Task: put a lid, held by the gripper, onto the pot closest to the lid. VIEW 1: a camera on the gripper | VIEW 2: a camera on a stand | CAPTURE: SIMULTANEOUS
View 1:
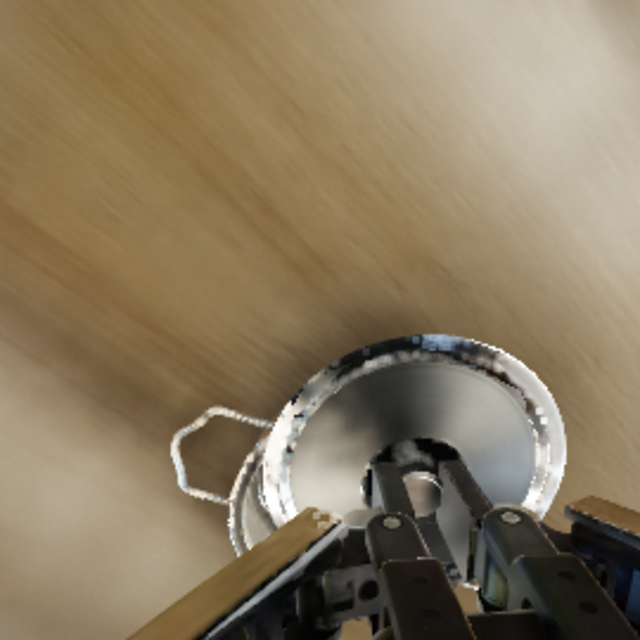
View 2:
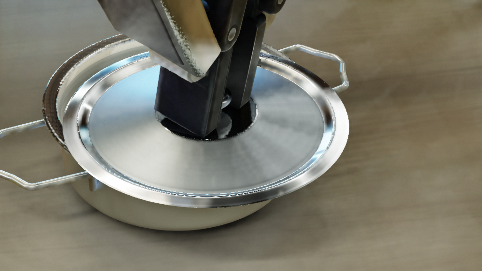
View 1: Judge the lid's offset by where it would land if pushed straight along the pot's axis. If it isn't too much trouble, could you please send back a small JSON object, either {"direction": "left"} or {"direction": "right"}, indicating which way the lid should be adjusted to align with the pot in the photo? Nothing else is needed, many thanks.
{"direction": "left"}

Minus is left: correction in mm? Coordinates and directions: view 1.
-18.3 mm

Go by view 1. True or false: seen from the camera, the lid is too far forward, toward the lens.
True

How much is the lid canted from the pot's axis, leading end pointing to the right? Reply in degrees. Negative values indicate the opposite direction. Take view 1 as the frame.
1
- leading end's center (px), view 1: (412, 476)
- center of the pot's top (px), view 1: (369, 522)
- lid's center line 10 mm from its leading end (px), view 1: (417, 494)
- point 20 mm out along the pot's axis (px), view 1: (376, 560)
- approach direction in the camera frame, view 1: [-0.05, -0.51, 0.86]
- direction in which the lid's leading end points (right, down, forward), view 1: [-0.03, -0.52, 0.85]
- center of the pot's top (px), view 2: (179, 93)
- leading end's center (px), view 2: (206, 121)
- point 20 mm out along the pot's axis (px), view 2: (178, 47)
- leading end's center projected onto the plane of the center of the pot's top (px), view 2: (206, 130)
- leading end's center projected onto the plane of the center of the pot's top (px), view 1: (410, 469)
